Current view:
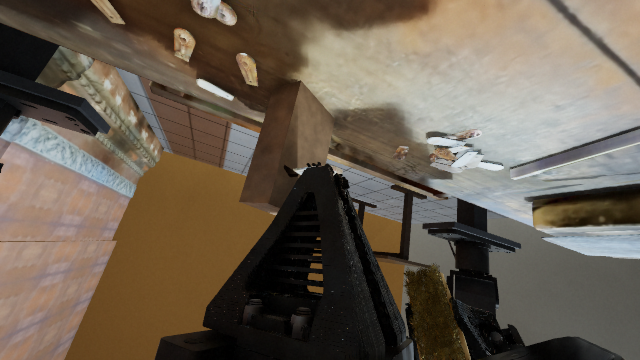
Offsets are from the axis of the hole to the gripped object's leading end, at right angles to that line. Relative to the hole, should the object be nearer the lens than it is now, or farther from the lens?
Farther

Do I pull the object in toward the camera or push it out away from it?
Push it out away from the camera, 8.6 mm.

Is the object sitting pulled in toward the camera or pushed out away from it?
Pulled in toward the camera, 8.6 mm.
